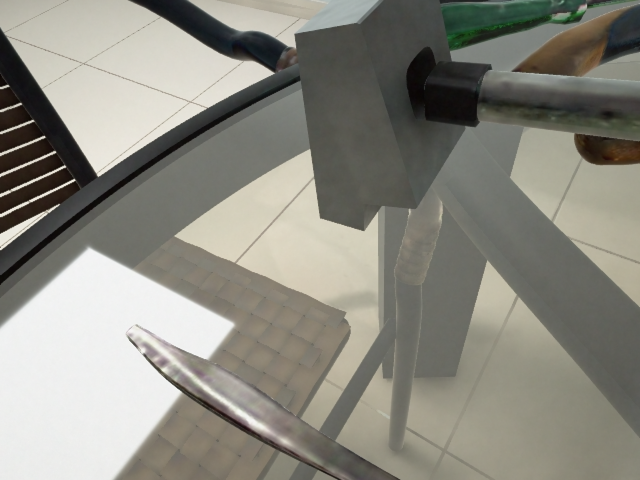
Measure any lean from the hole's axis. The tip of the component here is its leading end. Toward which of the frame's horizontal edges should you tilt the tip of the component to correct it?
Toward the bottom edge
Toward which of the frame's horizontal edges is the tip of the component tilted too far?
Toward the top edge
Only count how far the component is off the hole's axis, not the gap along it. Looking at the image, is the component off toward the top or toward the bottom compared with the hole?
It's off toward the bottom of the image.
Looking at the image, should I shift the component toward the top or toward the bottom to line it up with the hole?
Shift it toward the top of the image.
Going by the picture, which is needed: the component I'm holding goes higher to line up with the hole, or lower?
higher
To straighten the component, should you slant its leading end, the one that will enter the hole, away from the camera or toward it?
away
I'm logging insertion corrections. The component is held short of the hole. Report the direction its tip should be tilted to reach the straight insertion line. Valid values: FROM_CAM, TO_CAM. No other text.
FROM_CAM
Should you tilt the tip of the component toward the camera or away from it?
away
